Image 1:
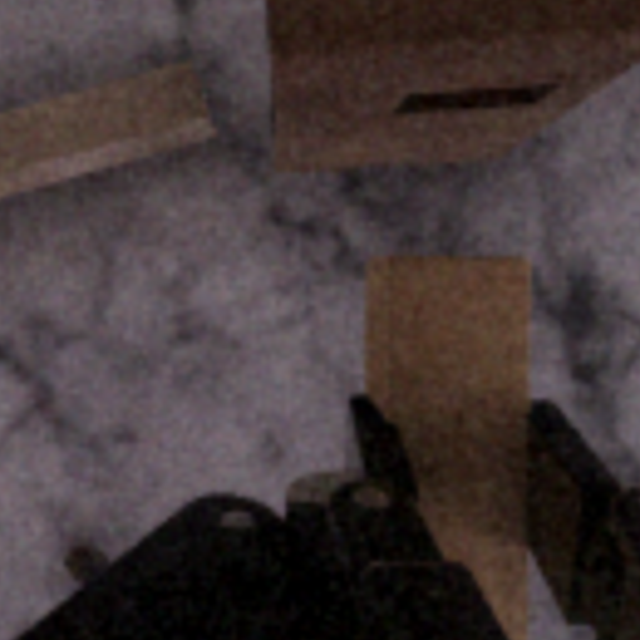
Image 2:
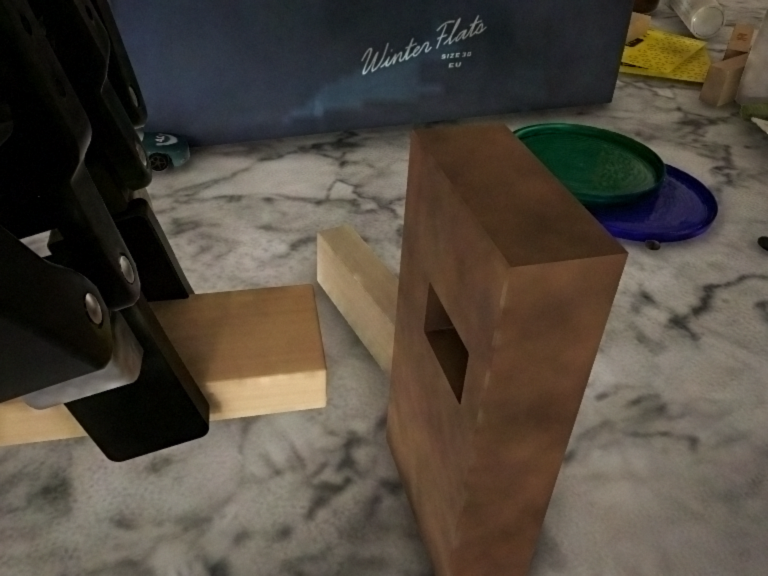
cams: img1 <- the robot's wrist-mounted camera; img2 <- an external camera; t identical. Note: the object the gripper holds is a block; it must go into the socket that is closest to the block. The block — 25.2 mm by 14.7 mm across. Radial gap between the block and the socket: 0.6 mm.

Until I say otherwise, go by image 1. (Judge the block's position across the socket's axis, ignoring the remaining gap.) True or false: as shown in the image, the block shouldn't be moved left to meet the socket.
True

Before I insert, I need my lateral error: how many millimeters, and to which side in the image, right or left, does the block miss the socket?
7 mm, left

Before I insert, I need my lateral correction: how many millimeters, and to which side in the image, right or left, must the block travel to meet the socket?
7 mm, right

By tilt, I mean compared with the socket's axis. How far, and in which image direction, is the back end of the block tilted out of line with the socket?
4° to the left
